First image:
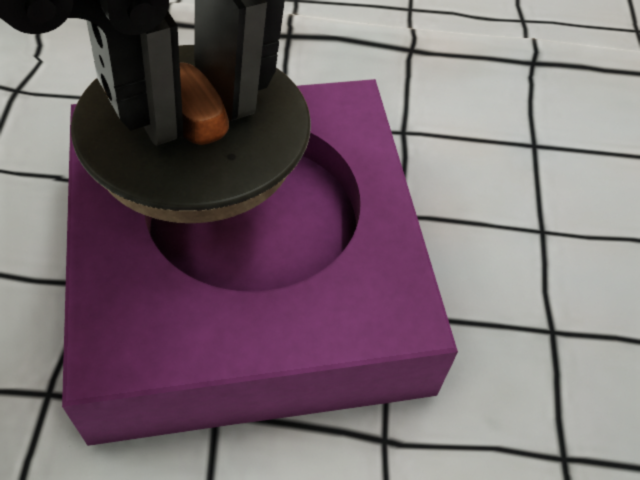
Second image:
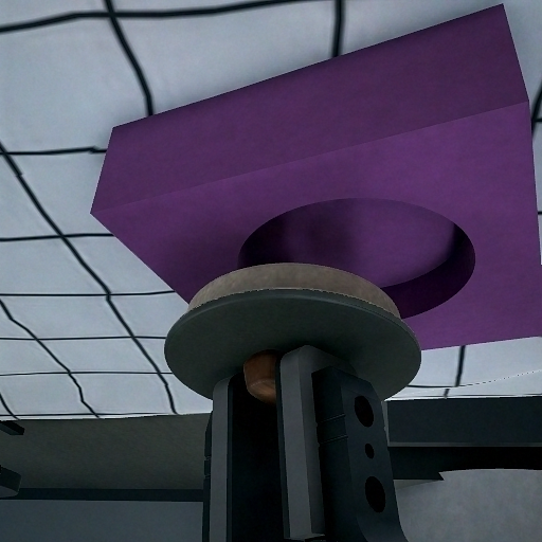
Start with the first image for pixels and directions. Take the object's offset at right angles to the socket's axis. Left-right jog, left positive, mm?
-14.5 mm
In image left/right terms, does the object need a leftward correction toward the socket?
No
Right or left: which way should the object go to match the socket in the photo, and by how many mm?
Right, 14.5 mm
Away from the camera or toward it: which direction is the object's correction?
Toward the camera.
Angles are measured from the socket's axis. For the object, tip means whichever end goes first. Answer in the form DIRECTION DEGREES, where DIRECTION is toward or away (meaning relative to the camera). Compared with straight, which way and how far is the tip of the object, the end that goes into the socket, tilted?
toward 4
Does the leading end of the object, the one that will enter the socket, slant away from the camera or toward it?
toward
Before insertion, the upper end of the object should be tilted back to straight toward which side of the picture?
Left
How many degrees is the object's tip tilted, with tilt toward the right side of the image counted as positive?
-2°
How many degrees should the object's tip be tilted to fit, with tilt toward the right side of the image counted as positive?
2°
